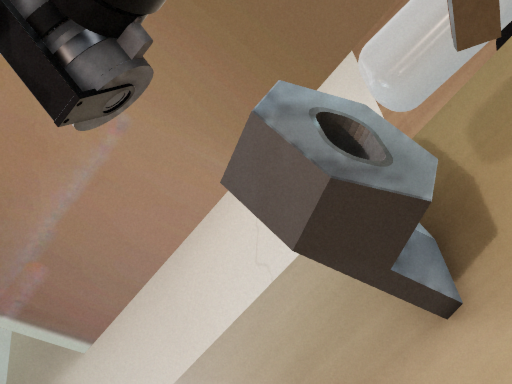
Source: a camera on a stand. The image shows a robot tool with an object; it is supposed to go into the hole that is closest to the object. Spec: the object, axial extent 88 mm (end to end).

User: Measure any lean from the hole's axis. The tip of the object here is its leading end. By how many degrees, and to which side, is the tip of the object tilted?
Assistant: 19° to the left
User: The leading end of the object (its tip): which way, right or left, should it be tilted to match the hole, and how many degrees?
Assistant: Right, 19°
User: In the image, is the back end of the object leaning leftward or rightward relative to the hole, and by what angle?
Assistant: Rightward, 19°
